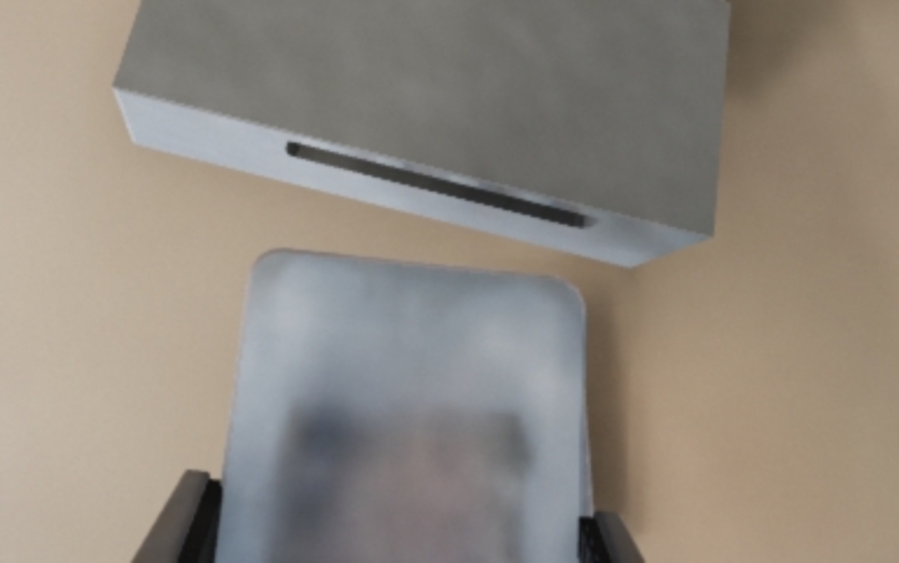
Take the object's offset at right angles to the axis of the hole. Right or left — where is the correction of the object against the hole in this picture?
Right
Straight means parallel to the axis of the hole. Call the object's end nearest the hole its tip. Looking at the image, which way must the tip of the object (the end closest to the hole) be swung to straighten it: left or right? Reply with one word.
right
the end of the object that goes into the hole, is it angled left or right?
left
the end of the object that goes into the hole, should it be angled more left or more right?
right
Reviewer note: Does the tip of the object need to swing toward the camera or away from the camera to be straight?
The tip needs to swing 5° away from the camera.
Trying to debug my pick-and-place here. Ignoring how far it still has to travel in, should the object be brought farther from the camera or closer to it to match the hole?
Farther
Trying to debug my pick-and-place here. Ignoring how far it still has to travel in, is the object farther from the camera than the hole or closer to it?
Closer
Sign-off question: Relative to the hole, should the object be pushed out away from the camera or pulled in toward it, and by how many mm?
Out away from the camera, 11 mm
